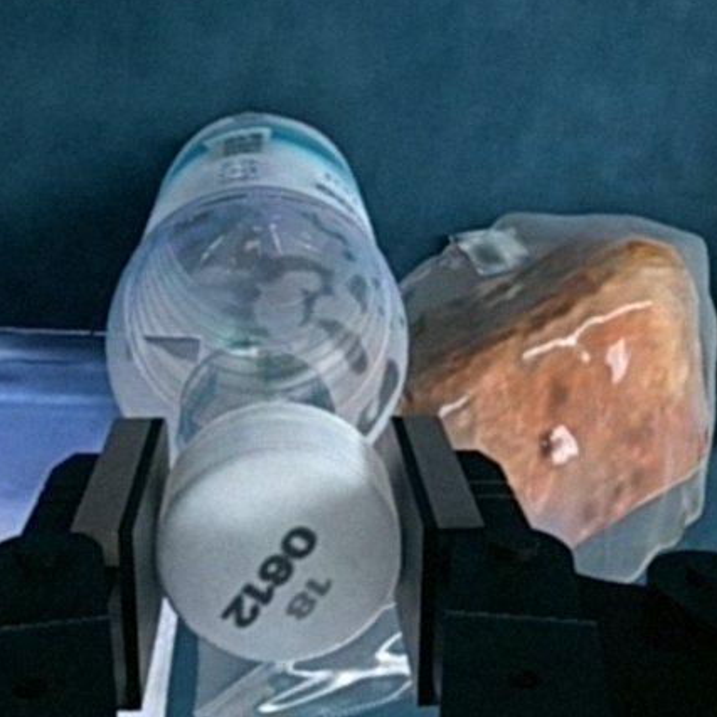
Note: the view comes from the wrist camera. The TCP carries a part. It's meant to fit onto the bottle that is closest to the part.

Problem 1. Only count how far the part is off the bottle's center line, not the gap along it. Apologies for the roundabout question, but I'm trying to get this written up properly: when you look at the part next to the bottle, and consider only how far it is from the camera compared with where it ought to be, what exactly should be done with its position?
Move it farther from the camera
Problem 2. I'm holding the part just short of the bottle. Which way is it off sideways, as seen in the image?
Right.
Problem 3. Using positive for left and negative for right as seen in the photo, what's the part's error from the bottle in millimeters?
-3.1 mm
